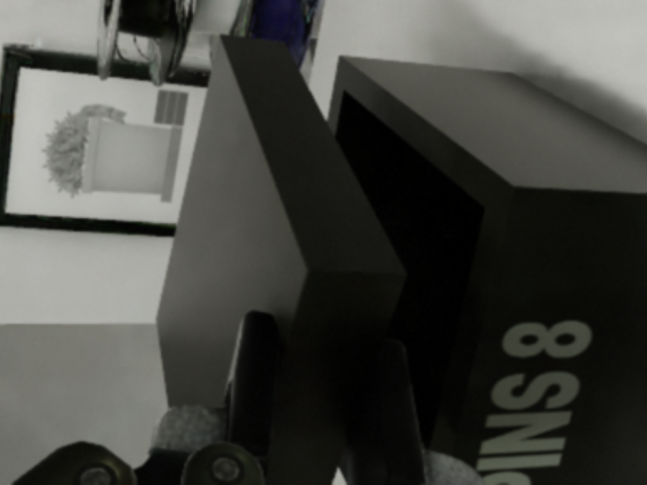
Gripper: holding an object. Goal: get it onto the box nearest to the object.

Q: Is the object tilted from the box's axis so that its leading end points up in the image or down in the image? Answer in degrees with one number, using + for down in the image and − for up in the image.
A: 1
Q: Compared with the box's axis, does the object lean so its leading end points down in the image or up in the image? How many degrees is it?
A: down, 1 deg
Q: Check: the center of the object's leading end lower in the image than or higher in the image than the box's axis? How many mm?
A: lower, 2.4 mm
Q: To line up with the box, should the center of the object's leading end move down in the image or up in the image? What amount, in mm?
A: up, 2.4 mm
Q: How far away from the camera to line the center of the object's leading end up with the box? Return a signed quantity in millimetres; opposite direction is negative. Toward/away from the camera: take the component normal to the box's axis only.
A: -6.5
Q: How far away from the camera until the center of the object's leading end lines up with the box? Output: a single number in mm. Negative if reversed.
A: -6.5
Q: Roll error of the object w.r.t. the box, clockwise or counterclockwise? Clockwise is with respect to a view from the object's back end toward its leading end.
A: clockwise
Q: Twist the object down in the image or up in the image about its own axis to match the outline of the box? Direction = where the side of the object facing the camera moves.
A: up
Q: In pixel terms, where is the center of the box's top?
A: (370, 294)
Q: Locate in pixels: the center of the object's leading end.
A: (283, 304)
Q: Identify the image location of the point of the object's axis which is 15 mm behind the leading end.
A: (225, 302)
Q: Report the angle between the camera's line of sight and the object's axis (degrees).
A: 71 deg
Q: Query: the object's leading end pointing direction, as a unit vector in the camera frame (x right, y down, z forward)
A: [0.94, 0.10, 0.32]
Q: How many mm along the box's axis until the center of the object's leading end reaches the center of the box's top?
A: 21.0 mm
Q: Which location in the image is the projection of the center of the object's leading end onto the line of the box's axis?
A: (291, 294)
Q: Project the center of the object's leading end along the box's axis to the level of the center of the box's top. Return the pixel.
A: (360, 304)
